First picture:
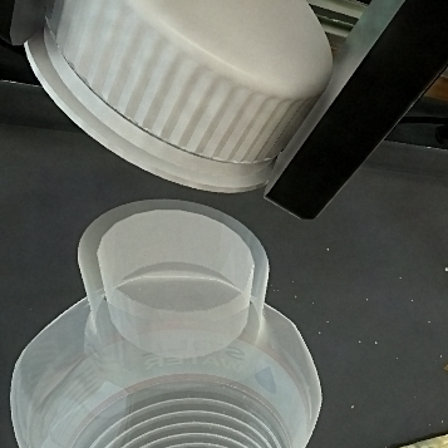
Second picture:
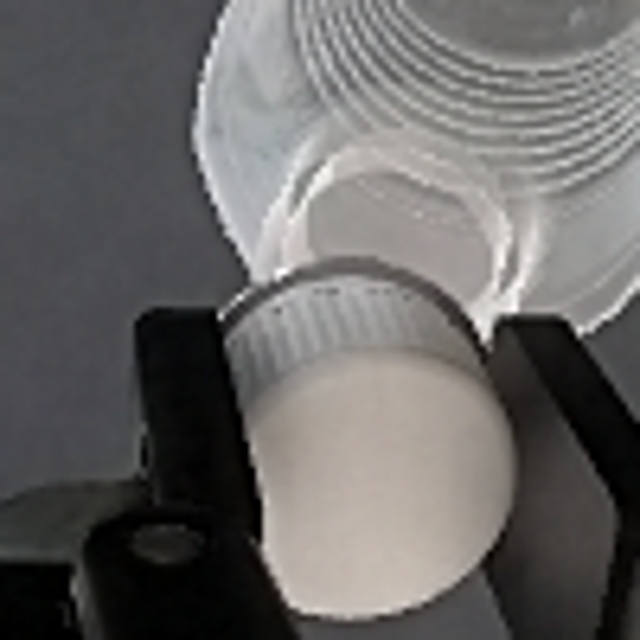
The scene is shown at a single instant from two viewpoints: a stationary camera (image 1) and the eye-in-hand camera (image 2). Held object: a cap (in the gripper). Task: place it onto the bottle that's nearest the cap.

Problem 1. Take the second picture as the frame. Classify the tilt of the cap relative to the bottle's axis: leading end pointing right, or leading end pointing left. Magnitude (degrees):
Left, 18°

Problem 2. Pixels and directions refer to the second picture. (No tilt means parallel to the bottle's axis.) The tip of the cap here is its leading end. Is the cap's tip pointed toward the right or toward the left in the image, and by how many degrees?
Toward the left, 18°

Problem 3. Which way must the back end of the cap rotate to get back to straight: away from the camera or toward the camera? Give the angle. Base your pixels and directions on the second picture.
Away from the camera, 5°

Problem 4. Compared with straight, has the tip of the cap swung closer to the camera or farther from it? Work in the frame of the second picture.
farther

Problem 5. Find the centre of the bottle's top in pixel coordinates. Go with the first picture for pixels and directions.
(181, 258)

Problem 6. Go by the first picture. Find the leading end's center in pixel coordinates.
(173, 99)

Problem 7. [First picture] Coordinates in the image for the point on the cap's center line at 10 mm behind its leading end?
(204, 33)

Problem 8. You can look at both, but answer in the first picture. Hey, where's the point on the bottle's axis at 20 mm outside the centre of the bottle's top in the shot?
(177, 158)

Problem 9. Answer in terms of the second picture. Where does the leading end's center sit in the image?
(336, 399)

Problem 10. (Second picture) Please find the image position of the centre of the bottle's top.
(388, 274)

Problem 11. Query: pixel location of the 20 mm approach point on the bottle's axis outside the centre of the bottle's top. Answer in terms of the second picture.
(355, 356)

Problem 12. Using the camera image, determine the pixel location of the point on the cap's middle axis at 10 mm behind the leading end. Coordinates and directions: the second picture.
(355, 453)

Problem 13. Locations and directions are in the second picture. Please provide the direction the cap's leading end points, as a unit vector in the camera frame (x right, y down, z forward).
[0.00, -0.38, 0.92]

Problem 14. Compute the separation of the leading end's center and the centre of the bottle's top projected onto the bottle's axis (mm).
29 mm

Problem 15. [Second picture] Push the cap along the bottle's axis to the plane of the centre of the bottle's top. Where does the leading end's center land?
(386, 275)

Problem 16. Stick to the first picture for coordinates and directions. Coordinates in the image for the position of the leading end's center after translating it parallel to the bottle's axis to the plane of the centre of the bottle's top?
(179, 258)

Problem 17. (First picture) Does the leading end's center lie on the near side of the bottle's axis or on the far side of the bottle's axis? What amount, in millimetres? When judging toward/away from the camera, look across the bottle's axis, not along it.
0 mm
